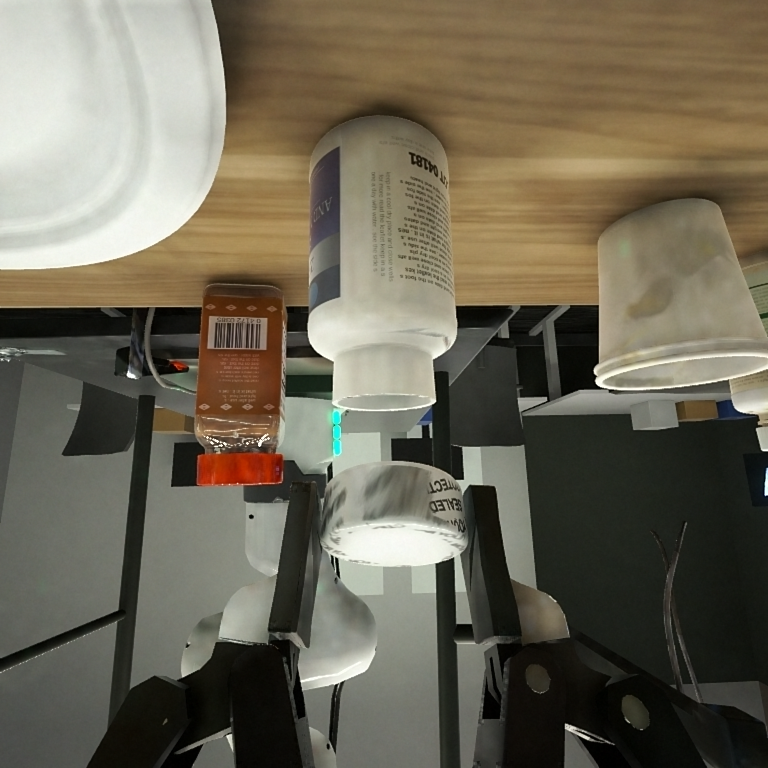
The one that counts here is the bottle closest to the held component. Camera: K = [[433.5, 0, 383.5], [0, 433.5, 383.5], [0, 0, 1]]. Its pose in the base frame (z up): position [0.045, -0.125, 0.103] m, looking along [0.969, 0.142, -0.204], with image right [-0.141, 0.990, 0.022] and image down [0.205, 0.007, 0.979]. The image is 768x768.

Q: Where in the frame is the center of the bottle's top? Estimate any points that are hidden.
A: (384, 403)
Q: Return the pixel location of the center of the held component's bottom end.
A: (392, 490)
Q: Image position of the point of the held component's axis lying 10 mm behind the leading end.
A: (393, 524)
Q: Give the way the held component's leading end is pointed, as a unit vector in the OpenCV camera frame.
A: [0.01, -0.79, 0.61]
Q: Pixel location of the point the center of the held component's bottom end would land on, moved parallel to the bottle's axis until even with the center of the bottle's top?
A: (390, 403)
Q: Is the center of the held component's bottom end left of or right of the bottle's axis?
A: Right
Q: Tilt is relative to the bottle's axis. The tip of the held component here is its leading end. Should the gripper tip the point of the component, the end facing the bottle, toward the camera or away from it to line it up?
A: Toward the camera
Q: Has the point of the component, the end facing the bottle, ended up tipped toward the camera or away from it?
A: Away from it
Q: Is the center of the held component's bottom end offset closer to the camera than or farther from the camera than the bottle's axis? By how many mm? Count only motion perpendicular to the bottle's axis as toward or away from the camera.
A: 0.5 mm closer
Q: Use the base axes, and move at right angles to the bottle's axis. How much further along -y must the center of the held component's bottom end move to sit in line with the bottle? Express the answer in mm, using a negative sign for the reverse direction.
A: +1.8
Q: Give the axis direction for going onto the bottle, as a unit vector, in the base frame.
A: [0.00, 0.00, -1.00]
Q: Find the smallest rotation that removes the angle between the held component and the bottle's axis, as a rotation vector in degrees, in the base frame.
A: [-5, 25, 0]
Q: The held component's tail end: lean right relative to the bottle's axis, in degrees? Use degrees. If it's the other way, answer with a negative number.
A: -1
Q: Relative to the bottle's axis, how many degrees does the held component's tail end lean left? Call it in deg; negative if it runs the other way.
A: +1
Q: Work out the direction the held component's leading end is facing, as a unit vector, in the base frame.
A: [0.43, 0.09, -0.90]
